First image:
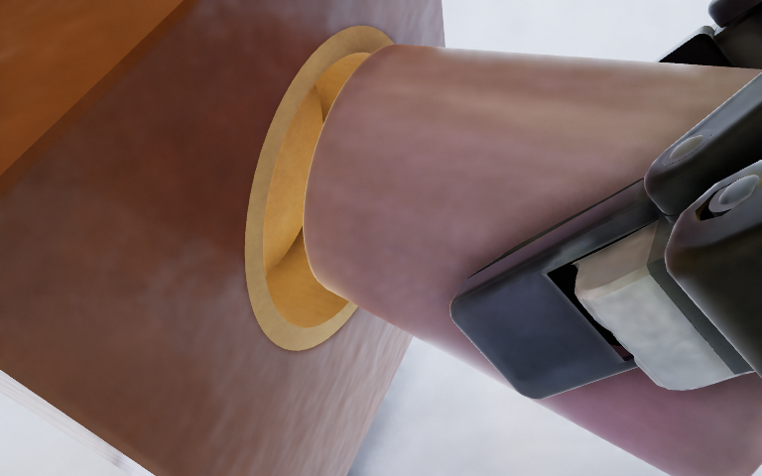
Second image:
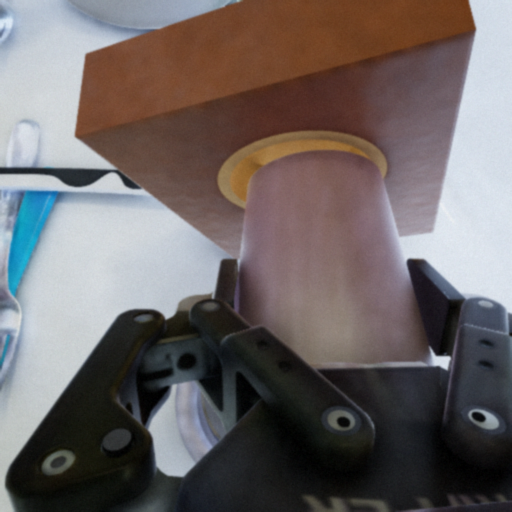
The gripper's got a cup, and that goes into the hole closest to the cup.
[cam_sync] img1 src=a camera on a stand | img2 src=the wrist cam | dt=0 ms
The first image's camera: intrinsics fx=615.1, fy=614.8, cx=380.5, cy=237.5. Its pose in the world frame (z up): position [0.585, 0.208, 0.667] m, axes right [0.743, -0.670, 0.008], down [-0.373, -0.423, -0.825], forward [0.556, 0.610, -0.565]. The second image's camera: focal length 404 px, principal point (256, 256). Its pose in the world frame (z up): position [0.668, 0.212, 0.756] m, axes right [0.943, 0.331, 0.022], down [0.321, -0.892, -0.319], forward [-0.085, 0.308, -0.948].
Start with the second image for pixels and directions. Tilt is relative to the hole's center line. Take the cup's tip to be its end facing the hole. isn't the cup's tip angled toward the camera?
yes
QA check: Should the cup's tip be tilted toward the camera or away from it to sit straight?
The tip should be tilted 3° away from the camera.
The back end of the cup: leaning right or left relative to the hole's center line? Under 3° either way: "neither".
neither
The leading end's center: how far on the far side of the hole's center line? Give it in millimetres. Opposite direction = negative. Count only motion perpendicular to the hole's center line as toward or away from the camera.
-4.1
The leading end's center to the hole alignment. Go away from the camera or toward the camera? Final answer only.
away
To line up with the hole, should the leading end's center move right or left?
left
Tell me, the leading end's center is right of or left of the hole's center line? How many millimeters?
right, 5.3 mm
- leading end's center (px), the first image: (365, 170)
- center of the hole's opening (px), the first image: (346, 195)
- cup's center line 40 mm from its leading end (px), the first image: (536, 221)
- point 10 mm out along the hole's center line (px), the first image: (385, 205)
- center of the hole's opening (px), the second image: (300, 181)
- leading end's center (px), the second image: (312, 181)
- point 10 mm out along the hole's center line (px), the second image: (302, 201)
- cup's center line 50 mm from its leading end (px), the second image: (321, 295)
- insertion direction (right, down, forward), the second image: [-0.03, -0.95, 0.32]
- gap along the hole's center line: 2.8 mm
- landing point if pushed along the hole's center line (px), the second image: (312, 175)
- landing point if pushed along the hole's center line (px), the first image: (355, 167)
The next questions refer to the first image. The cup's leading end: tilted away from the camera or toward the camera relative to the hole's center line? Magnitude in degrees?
toward, 1°
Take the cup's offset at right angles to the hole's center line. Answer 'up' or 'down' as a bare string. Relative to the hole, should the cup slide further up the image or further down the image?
down
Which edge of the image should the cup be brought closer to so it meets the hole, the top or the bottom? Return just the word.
bottom
